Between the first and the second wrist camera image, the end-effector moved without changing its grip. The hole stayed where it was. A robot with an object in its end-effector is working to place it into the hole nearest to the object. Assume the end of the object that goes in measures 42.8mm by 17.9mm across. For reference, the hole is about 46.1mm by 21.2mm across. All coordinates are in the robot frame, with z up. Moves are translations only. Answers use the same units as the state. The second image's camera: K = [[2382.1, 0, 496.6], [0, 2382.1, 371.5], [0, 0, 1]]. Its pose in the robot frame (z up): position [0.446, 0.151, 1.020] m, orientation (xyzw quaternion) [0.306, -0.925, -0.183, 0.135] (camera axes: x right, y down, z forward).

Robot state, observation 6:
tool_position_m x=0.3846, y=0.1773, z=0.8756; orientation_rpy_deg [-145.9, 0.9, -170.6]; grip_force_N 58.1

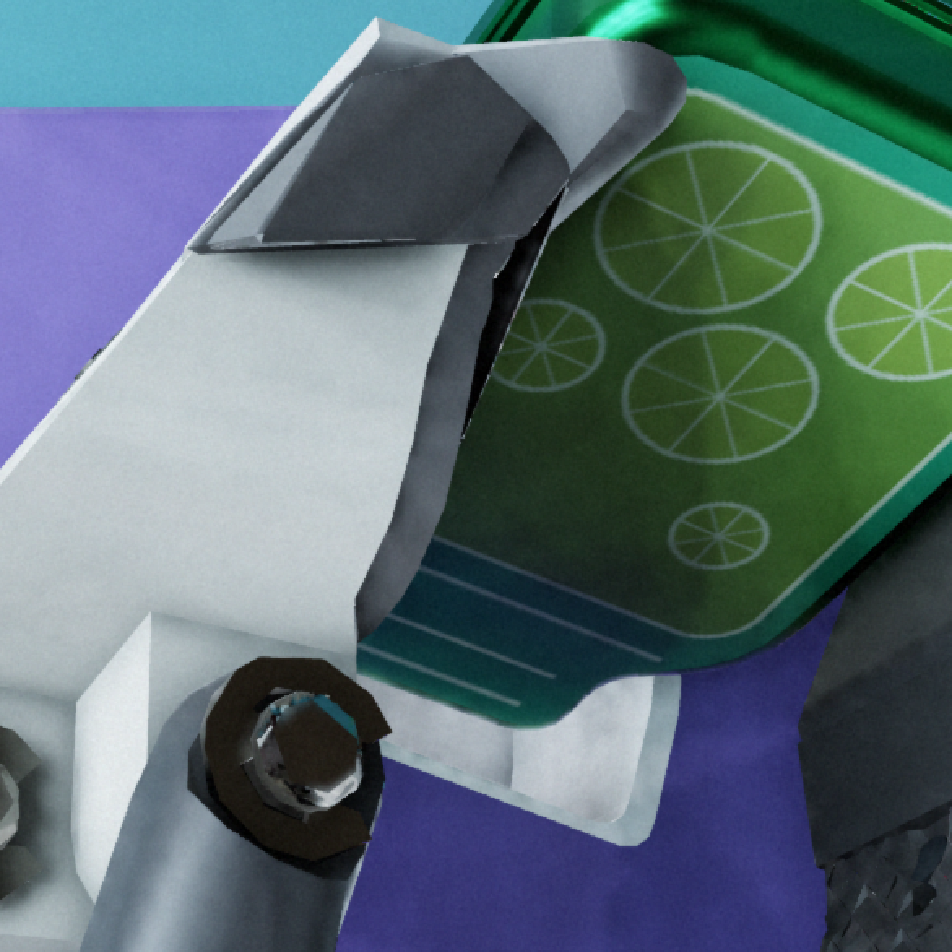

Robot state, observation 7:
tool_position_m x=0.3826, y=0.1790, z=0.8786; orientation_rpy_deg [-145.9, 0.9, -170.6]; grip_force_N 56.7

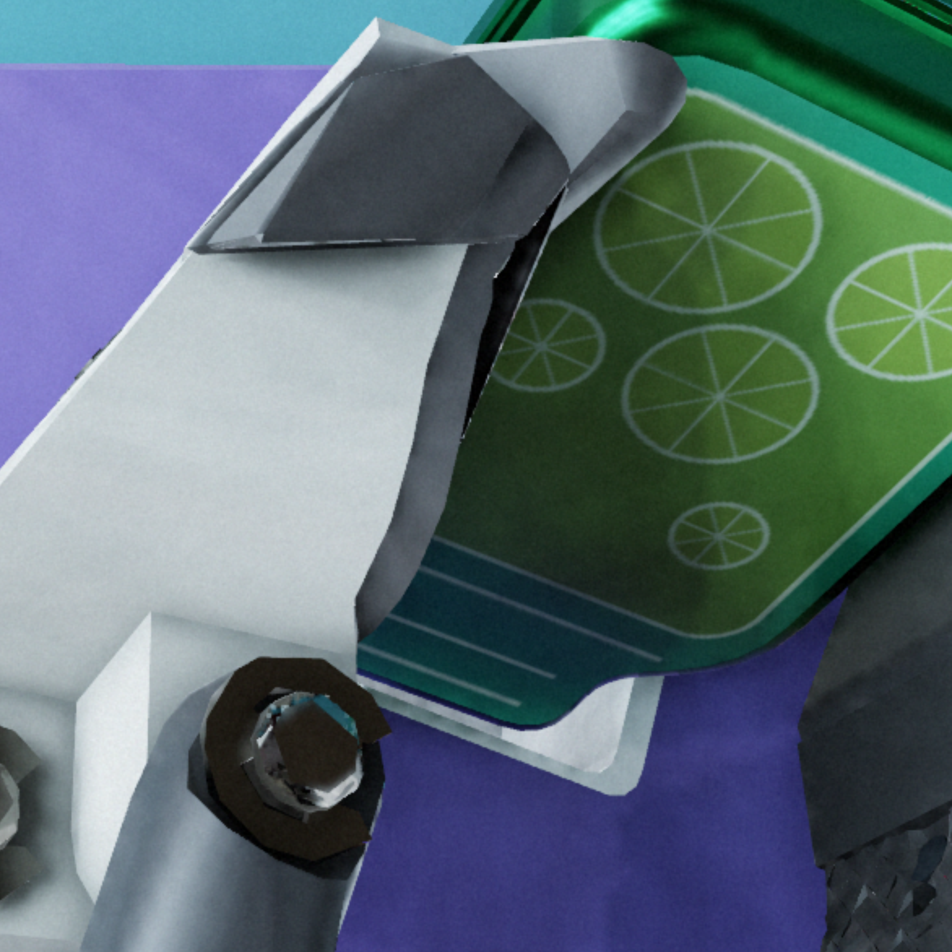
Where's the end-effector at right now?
x=0.3826, y=0.1790, z=0.8786
